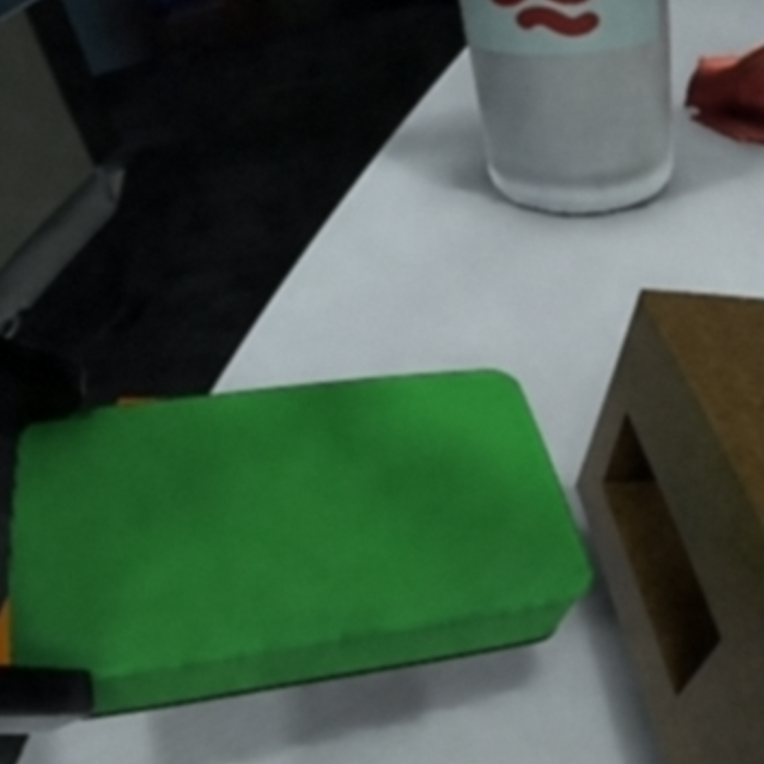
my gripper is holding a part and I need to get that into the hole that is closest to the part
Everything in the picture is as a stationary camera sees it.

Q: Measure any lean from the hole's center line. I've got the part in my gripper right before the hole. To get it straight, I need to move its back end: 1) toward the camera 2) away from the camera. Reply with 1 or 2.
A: 2
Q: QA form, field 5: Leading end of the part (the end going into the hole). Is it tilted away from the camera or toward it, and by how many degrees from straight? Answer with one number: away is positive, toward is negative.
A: 6°
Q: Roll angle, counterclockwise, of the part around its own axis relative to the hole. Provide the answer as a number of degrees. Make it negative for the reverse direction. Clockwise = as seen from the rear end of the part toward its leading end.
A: -8
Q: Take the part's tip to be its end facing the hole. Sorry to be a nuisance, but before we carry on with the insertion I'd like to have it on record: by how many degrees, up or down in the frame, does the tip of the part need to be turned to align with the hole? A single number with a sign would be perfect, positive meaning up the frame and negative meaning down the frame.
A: -5°
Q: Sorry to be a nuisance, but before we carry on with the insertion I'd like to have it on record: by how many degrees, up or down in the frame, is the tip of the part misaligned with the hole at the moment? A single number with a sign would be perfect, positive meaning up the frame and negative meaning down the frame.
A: +5°
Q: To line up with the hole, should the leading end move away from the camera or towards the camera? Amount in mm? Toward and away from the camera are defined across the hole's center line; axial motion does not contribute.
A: 13 mm towards
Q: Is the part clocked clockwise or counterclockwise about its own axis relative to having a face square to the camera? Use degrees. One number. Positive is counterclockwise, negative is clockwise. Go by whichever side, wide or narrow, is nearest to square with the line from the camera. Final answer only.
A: 30
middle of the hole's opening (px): (652, 548)
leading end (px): (541, 498)
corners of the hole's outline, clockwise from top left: (626, 410), (722, 639), (676, 698), (599, 481)
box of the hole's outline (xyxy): [599, 410, 722, 698]
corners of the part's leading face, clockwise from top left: (518, 375), (599, 580), (563, 627), (496, 435)
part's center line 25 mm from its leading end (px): (424, 513)
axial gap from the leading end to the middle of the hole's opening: 19 mm
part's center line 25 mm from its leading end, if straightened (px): (421, 504)
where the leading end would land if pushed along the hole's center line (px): (623, 494)
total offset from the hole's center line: 17 mm
